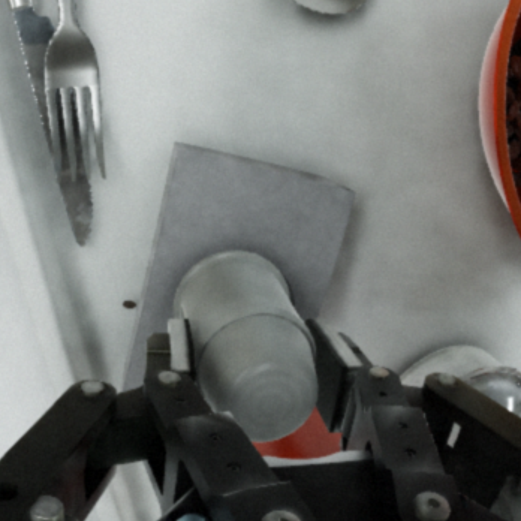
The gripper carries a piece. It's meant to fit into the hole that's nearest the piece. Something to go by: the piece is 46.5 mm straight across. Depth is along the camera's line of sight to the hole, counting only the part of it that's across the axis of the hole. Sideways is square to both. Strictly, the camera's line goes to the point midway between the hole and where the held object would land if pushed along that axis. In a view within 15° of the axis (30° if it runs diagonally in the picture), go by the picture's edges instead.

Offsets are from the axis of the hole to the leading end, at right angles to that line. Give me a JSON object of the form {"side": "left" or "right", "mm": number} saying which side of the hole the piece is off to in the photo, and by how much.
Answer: {"side": "left", "mm": 1.2}
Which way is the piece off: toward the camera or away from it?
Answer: Toward the camera, 4.4 mm.
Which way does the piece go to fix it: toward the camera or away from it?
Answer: Away from the camera, 4.4 mm.
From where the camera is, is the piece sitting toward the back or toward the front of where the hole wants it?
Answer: front
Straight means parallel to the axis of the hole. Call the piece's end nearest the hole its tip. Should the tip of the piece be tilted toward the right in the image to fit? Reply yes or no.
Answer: yes
